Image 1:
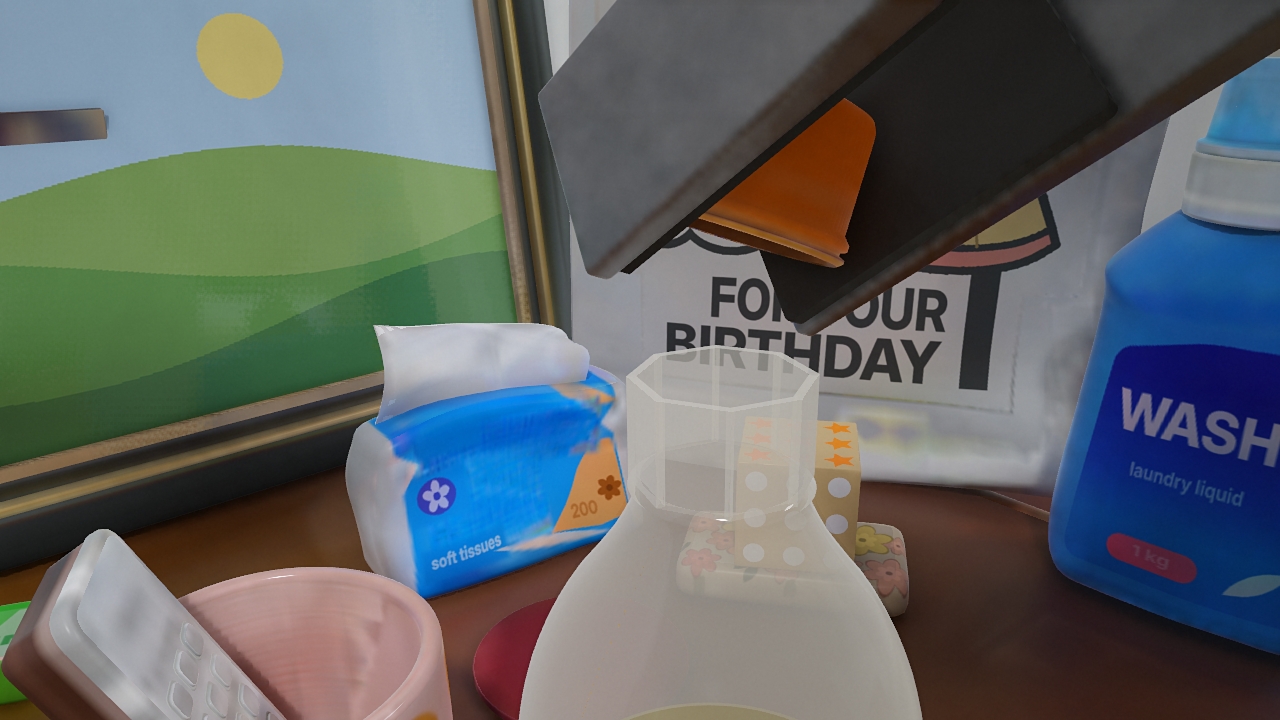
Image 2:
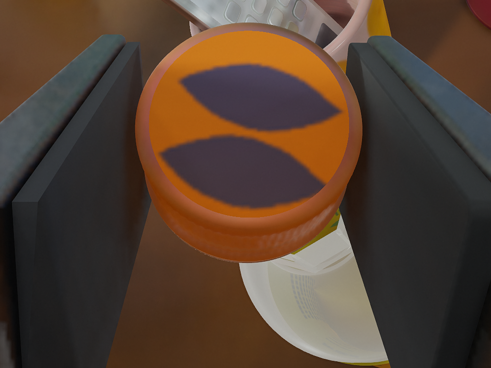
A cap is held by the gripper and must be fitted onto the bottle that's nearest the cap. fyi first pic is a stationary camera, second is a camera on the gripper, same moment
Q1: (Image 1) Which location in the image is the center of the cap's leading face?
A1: (723, 233)
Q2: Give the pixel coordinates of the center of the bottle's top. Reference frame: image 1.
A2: (723, 374)
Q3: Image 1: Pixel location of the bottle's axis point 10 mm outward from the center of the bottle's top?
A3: (724, 309)
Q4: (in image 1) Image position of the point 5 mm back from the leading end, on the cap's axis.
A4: (734, 198)
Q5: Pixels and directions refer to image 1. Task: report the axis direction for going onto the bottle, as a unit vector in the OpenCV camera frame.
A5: [0.01, 0.94, 0.33]
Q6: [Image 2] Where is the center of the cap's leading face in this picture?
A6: (246, 164)
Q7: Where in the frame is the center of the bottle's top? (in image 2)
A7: (287, 193)
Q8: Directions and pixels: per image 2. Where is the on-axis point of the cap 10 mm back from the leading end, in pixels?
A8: (247, 144)
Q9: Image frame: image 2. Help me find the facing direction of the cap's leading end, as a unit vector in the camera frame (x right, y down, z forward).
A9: [-0.02, 0.26, 0.96]
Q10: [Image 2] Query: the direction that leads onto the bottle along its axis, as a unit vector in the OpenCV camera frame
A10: [0.36, 0.27, 0.89]
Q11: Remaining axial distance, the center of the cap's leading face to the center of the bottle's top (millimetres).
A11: 21.3 mm
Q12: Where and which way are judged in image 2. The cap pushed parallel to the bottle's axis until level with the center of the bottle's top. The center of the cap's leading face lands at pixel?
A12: (283, 195)
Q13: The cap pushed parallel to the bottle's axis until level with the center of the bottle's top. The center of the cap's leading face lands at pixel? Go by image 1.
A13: (720, 376)
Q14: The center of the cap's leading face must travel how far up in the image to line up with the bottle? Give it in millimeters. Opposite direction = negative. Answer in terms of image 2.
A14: 0.4
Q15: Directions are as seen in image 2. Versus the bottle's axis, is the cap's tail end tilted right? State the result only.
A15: yes
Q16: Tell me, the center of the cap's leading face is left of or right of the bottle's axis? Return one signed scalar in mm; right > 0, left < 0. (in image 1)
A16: -0.4
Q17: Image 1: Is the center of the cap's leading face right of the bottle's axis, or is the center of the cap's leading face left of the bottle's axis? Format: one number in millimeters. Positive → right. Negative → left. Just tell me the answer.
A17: -0.4
